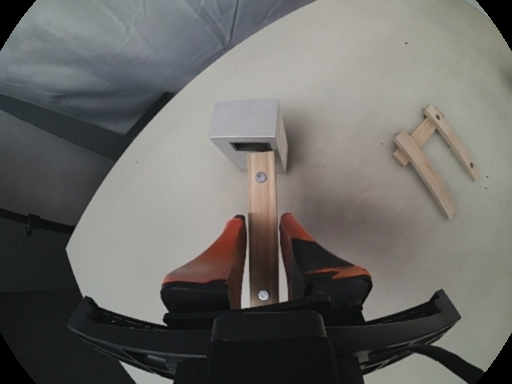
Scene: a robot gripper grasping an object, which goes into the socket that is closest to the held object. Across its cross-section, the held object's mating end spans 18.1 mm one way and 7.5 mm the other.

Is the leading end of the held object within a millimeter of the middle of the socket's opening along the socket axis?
No
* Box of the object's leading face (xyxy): [247, 150, 275, 157]
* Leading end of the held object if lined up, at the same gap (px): [250, 154]
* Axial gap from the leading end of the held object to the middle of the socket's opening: 6.2 mm
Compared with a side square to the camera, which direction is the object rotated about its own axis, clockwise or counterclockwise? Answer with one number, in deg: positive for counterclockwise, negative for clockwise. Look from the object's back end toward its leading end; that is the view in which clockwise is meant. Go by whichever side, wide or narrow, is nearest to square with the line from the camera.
9
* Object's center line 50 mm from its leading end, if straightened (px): [252, 227]
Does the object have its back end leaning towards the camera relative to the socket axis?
Yes
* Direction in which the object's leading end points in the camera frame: [-0.02, -0.98, 0.21]
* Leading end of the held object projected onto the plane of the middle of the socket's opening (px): [262, 145]
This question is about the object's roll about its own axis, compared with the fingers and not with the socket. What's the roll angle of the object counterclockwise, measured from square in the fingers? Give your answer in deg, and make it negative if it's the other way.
10
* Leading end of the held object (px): [261, 154]
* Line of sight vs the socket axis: 67°
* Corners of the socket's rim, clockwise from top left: [232, 143], [266, 143], [269, 151], [238, 150]
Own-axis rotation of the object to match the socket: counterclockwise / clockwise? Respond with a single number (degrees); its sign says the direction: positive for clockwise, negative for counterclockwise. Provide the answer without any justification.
-2
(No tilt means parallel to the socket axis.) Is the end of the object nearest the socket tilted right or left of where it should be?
left
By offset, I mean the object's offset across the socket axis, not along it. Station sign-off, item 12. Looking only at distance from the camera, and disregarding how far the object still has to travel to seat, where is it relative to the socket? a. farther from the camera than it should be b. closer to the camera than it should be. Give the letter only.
b
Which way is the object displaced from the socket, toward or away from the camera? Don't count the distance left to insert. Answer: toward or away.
toward
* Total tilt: 8°
